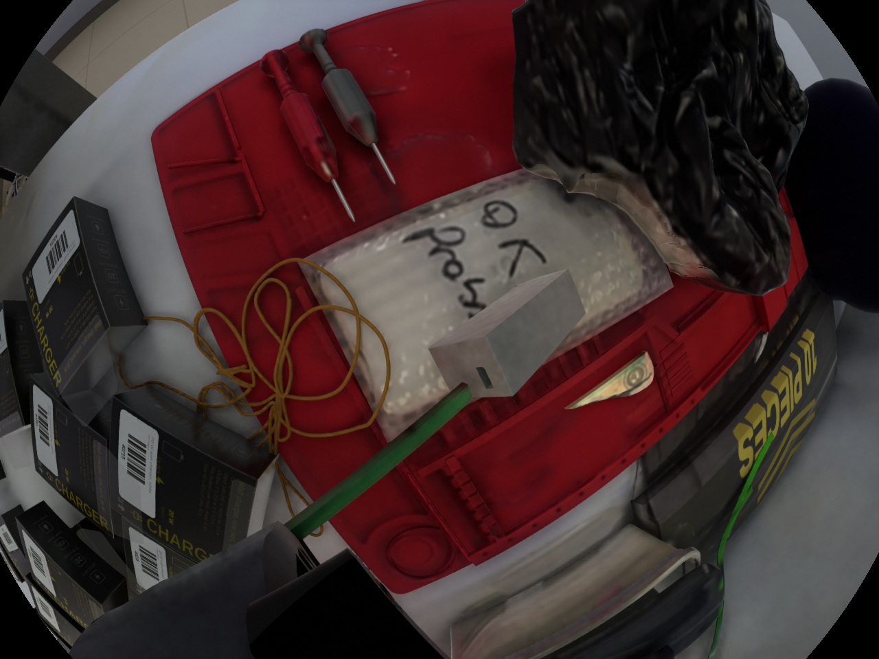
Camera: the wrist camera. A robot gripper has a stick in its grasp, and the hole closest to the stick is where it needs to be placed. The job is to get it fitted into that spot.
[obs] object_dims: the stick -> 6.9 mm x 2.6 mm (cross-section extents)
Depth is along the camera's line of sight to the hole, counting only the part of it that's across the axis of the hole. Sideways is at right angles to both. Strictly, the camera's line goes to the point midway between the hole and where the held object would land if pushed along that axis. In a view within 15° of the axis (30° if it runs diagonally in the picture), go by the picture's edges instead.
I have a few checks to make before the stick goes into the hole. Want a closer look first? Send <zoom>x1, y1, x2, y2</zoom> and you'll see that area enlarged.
<zoom>410, 330, 530, 450</zoom>
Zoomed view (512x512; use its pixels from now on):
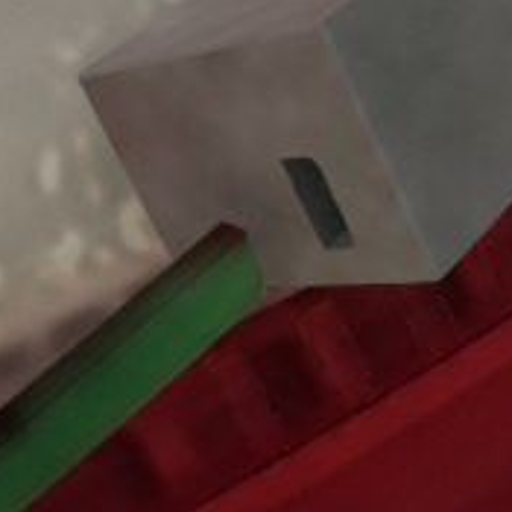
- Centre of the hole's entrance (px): (319, 203)

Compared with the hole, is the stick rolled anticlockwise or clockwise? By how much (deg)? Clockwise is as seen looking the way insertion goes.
Clockwise, 24.9°

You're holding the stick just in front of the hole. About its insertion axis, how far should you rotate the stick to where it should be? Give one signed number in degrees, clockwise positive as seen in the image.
-24.9°
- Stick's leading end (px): (255, 256)
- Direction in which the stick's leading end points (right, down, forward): [0.65, -0.42, 0.63]
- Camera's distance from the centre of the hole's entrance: 10.2 cm
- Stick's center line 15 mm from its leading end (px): (119, 374)
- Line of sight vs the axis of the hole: 51.5°
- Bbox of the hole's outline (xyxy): [281, 156, 353, 249]
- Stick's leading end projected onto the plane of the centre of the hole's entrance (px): (278, 235)
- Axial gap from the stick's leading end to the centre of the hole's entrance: 2.9 mm

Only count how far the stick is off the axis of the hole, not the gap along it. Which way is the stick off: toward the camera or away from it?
Away from the camera, 6.0 mm.

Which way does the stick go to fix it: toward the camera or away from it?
Toward the camera, 6.0 mm.

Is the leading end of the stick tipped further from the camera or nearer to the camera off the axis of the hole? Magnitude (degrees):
Further, 1.4°
